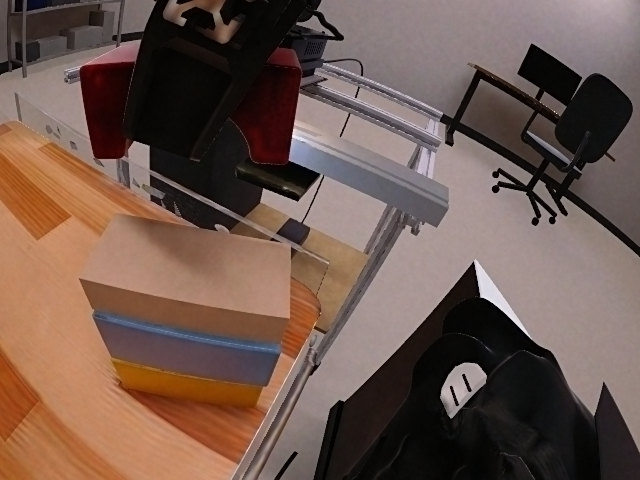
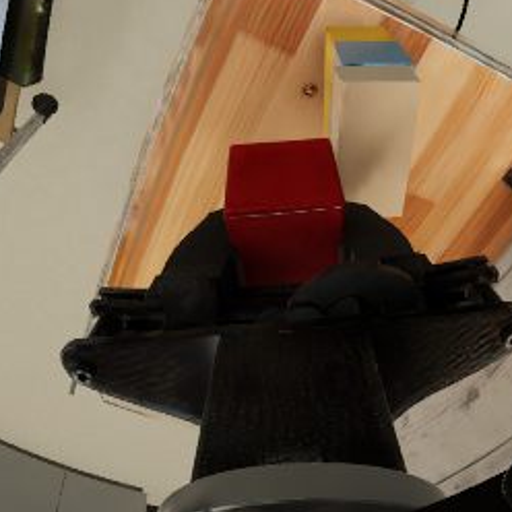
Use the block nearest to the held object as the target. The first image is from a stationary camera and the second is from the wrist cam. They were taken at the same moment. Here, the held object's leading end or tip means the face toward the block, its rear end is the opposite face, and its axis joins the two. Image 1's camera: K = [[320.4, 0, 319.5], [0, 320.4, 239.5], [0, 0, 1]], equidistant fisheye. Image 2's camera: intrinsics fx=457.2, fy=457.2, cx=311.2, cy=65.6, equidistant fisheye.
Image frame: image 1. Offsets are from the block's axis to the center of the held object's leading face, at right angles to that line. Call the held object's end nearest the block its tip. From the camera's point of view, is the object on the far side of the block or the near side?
The far side

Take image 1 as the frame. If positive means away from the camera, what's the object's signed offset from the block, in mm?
+33 mm

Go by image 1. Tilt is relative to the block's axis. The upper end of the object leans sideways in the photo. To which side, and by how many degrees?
Left, 6°

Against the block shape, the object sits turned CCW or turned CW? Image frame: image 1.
CCW
